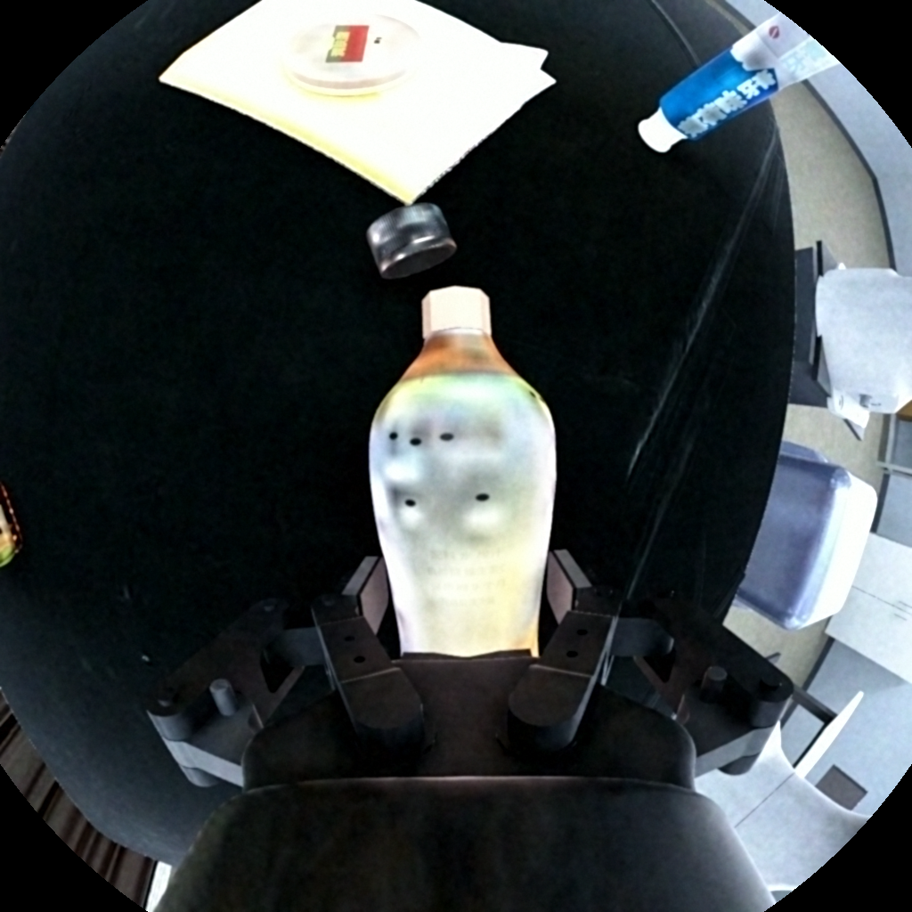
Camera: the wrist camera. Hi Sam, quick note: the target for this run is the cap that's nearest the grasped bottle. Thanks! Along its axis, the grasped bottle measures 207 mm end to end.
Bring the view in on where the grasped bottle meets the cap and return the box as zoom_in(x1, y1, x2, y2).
zoom_in(240, 120, 650, 530)
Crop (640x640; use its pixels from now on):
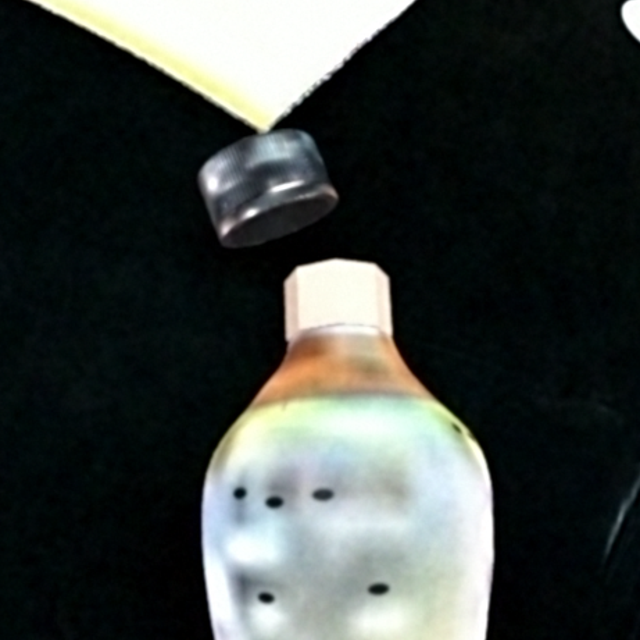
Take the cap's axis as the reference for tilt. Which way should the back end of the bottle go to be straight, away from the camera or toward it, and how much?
Away from the camera, 13 degrees.
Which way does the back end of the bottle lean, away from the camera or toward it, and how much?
Toward the camera, 13 degrees.
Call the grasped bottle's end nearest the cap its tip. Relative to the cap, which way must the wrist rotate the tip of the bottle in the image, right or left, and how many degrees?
Left, 17 degrees
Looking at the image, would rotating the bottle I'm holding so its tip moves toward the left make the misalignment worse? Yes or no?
No
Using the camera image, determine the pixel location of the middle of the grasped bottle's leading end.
(336, 278)
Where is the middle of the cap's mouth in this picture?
(279, 221)
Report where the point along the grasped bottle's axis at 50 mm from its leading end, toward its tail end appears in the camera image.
(345, 480)
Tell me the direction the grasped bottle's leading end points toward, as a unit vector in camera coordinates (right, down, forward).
[-0.04, -1.00, -0.06]
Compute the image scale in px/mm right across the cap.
4.0
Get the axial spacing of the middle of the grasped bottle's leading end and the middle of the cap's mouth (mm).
19 mm
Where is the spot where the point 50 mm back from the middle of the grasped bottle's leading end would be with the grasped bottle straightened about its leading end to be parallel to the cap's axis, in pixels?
(405, 465)
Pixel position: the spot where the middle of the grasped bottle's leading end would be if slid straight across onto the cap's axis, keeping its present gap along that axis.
(306, 289)
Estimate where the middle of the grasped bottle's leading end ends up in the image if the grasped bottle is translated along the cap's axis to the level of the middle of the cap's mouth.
(309, 210)
